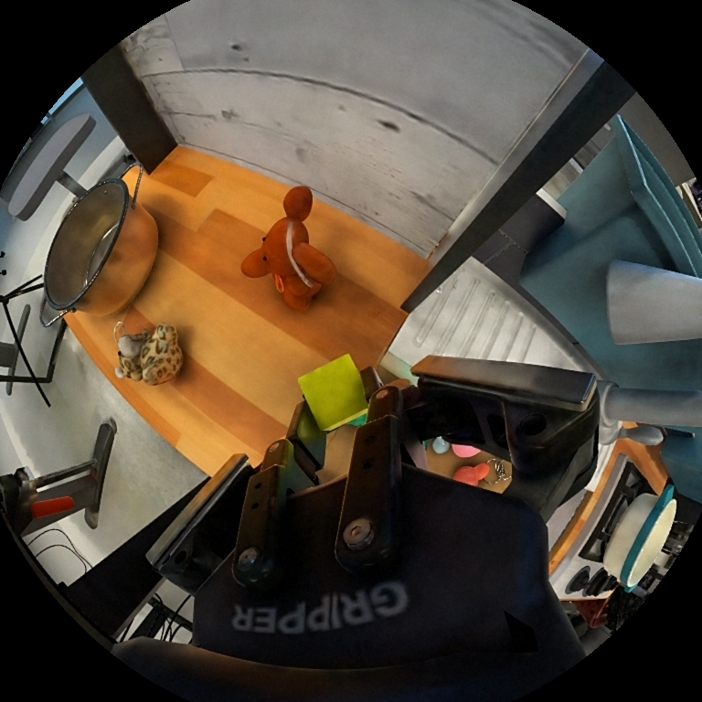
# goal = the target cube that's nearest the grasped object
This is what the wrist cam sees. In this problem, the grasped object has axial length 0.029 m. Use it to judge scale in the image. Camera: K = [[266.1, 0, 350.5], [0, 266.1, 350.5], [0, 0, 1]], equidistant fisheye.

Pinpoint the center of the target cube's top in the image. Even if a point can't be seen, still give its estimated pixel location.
(333, 404)
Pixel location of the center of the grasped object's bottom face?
(341, 398)
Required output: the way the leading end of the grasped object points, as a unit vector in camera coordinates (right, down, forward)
[0.08, 0.29, 0.95]
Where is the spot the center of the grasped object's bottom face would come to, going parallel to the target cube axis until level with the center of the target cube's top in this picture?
(341, 397)
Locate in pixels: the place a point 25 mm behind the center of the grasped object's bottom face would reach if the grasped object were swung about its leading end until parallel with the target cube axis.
(342, 402)
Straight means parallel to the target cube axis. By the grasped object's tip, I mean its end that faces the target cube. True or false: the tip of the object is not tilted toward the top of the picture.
True
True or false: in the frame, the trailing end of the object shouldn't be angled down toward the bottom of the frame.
False
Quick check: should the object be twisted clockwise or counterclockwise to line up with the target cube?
counterclockwise
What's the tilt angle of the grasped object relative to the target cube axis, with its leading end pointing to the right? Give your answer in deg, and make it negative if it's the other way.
7
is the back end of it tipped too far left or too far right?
left
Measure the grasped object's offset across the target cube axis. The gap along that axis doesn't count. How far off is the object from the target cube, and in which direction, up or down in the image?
4.2 mm up
